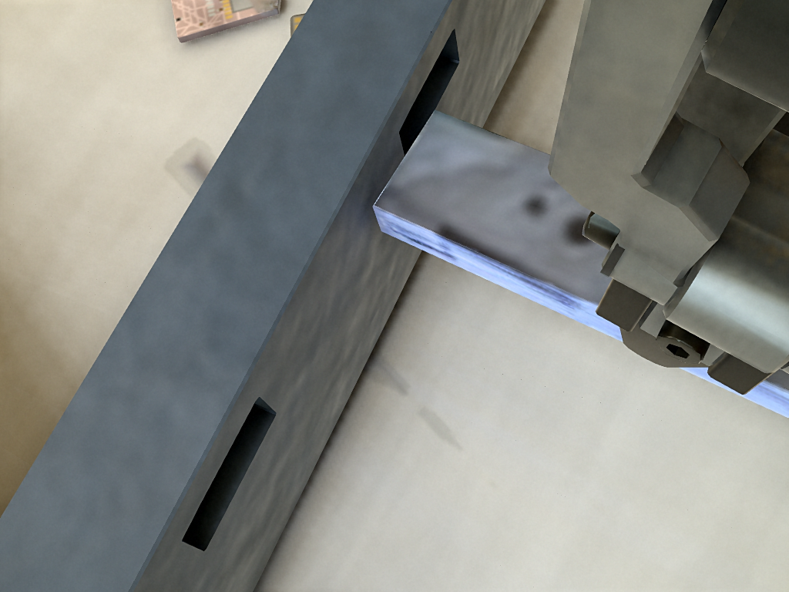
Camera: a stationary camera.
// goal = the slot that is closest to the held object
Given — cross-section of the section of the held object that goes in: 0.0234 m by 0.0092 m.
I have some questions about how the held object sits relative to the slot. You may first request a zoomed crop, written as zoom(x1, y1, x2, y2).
zoom(250, 0, 670, 420)
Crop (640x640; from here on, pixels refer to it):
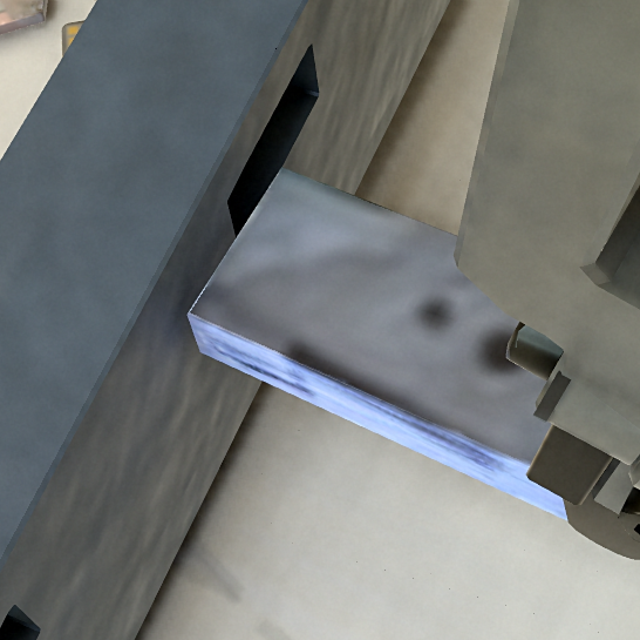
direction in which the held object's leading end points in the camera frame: [-0.84, -0.39, 0.38]
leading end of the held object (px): [239, 257]
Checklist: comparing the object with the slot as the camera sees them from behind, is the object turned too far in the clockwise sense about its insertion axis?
Yes
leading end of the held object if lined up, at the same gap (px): [291, 149]
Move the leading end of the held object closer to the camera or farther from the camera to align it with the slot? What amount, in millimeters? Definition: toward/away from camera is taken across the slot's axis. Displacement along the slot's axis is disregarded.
farther, 6.9 mm
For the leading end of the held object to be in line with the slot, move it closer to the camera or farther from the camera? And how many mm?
farther, 6.9 mm
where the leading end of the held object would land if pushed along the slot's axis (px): [223, 252]
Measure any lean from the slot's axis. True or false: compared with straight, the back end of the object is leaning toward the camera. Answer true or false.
true
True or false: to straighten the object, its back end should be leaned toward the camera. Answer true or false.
false
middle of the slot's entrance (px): [275, 144]
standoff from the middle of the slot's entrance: 2.2 mm
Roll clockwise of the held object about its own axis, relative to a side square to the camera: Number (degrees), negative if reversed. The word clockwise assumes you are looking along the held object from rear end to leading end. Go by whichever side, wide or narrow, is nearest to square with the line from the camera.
28
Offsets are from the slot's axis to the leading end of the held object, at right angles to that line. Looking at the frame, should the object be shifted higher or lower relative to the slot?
Higher
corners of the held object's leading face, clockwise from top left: [281, 163], [291, 209], [196, 352], [181, 311]
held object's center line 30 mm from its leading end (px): [466, 348]
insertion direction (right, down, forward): [-0.90, -0.34, 0.29]
